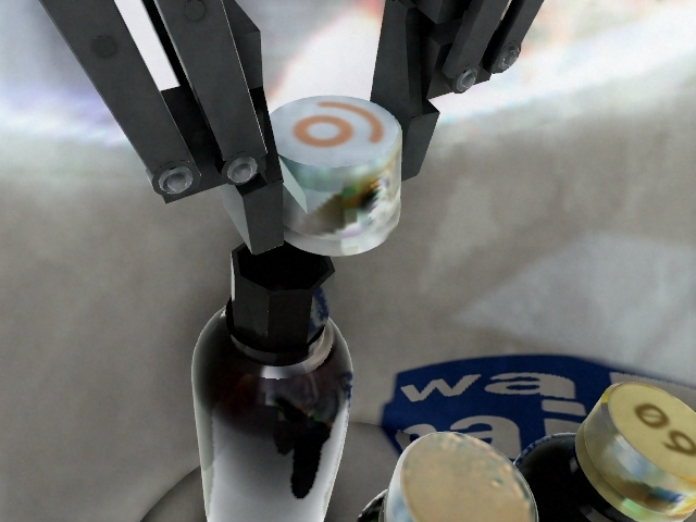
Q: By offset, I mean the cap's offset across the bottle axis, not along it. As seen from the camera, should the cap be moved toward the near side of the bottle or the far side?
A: near
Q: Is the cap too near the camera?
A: No
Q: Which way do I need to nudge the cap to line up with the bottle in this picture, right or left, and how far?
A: Left, 10.5 mm
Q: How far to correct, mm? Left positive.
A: 10.5 mm
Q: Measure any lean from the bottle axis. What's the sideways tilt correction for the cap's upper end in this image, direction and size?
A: Right, 7°
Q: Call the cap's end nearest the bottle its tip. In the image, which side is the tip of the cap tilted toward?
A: Right
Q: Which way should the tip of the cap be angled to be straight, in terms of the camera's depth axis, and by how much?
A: Toward the camera, 9°
